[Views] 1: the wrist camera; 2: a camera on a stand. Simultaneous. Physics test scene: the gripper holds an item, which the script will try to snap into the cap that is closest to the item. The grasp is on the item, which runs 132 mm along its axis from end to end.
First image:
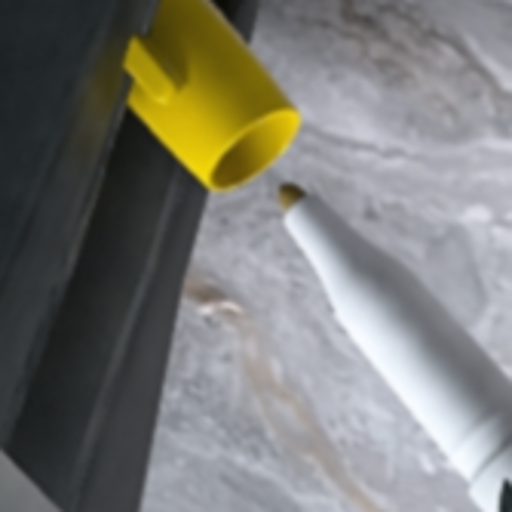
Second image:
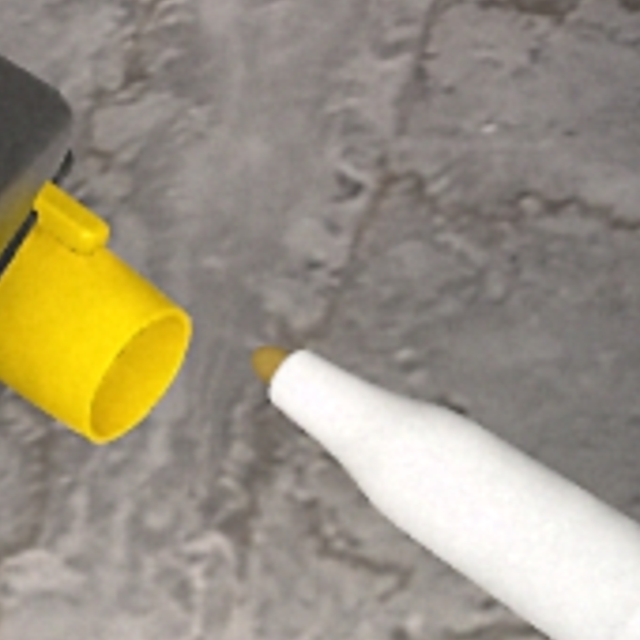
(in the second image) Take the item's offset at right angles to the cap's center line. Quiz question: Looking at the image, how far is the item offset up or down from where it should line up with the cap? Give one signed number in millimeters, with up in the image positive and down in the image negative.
+5.8 mm
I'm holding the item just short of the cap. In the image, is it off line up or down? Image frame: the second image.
up
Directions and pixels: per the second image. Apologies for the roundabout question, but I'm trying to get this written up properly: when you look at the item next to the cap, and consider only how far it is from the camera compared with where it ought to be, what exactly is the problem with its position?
It's too close to the camera
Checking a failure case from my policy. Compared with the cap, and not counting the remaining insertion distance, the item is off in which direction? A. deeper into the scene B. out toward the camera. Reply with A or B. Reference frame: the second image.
B
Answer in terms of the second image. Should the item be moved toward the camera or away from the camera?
away from the camera
